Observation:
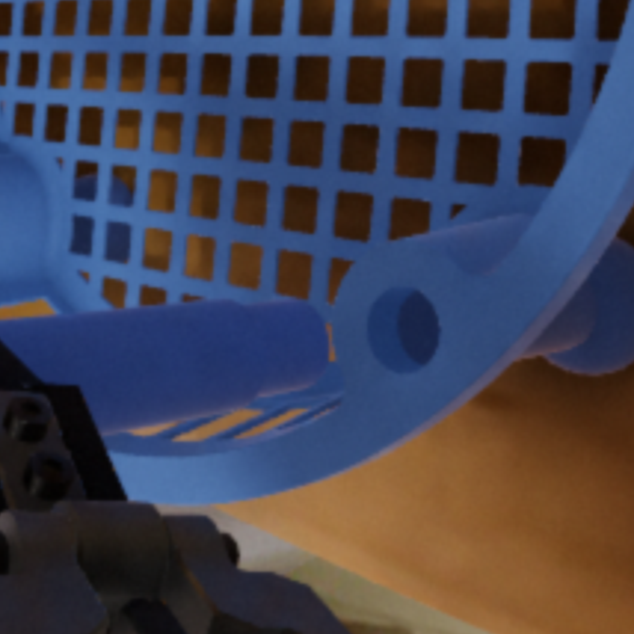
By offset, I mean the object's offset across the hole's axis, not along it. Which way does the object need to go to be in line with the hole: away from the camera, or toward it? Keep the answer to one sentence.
It needs to go toward the camera.
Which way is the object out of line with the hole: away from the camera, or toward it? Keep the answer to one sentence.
It is out of line away from the camera.
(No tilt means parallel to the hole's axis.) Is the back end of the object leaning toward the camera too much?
No
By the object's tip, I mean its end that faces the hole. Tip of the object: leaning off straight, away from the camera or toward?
Toward
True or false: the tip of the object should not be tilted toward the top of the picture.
True
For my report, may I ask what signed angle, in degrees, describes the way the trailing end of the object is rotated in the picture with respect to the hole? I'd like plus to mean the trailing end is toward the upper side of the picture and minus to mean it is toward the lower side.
-1.7°
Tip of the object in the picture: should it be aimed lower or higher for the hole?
lower
